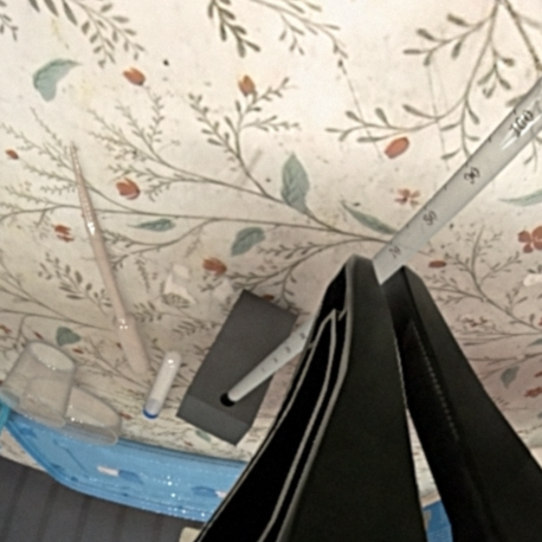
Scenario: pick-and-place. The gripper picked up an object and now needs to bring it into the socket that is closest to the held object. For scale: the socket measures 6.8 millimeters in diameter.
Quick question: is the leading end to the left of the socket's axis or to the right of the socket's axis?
right
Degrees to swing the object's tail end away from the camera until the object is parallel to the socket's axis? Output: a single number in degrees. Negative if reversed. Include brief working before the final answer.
Leading end at (233, 395)
50 mm back along its center line: (266, 368)
If it were straight, that would be at (267, 341)
The difference has a component of 22.1 px nearer to the camera
At about 2.33 px/mm, that's 22.1 / 2.33 = 9.5 mm
Its tail end leans asin(9.5 / 50) = 11° that way, so its leading end points further from the camera
Answer: 11
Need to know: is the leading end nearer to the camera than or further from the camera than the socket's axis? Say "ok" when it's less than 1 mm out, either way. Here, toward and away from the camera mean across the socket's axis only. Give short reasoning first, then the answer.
Leading end at (233, 395), socket at (227, 399)
Gap along the axis ≈ 0.2 mm
Pushed straight in, it lands at (233, 395)
Its miss has a component of 6.2 px further from the camera
Scale that way ≈ 1.99 px/mm
Offset = 6.2 / 1.99 = 3.1 mm
Answer: further
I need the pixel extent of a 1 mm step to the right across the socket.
2.4
